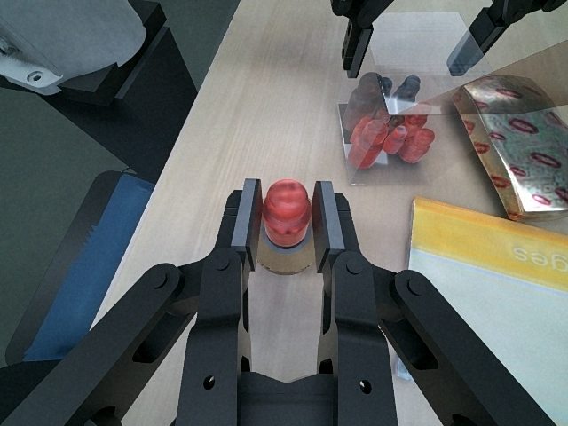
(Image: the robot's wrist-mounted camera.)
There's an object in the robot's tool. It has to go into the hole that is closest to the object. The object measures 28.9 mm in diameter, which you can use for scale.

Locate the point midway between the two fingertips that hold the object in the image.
(287, 202)
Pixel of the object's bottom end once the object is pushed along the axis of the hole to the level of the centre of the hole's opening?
(285, 231)
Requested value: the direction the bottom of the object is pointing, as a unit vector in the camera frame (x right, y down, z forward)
[0.00, 0.35, 0.94]
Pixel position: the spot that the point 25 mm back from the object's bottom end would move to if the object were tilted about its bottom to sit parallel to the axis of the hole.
(286, 214)
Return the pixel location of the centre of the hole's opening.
(286, 229)
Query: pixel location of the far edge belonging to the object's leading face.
(286, 207)
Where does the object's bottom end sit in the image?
(286, 226)
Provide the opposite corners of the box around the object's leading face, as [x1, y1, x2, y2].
[265, 207, 306, 246]
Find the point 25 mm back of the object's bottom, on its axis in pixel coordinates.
(286, 214)
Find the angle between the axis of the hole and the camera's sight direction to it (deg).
16 degrees
